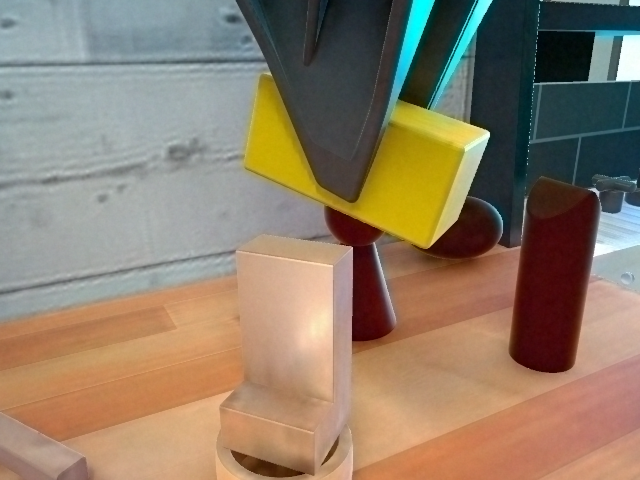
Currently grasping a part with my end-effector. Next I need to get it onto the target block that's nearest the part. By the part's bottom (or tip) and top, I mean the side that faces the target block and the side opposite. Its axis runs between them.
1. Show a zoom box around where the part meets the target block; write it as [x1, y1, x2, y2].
[190, 50, 520, 380]
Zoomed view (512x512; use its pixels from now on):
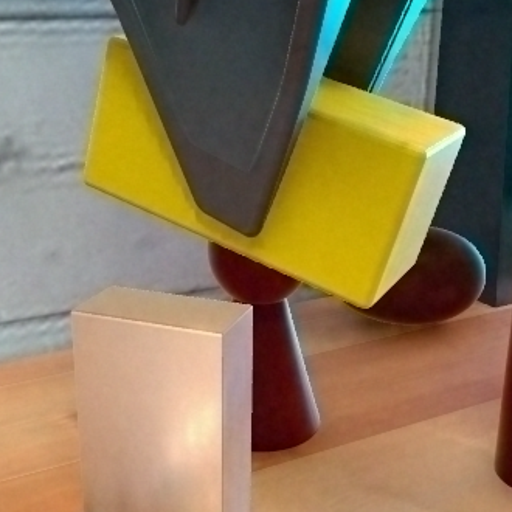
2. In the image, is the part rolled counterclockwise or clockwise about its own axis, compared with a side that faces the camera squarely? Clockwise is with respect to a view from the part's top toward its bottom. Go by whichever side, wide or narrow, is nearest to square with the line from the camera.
clockwise
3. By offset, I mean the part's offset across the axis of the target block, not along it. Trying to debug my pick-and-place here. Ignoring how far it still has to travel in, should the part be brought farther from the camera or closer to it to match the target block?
Closer
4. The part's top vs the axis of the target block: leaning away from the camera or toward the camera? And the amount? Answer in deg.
toward, 8°
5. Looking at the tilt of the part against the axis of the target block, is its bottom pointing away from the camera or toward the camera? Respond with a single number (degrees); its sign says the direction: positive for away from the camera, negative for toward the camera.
8
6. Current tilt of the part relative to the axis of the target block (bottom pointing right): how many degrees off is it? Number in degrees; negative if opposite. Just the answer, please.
-14
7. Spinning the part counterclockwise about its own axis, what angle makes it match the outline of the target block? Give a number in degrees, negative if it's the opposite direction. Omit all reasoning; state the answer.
6
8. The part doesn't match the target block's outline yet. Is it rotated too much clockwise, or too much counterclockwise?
It's rotated too much clockwise.
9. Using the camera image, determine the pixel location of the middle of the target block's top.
[160, 307]
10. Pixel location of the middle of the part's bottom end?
[248, 225]
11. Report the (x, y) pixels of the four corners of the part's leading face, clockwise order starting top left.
[78, 184], [158, 159], [415, 266], [367, 313]
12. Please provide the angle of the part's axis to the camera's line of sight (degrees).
69°
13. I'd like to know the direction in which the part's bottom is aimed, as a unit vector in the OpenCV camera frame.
[-0.23, 0.87, 0.44]
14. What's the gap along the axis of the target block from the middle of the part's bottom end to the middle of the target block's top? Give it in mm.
11.5 mm
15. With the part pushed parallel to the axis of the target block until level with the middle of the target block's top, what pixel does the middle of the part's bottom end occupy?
[247, 282]
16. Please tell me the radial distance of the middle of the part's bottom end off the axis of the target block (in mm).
21.3 mm
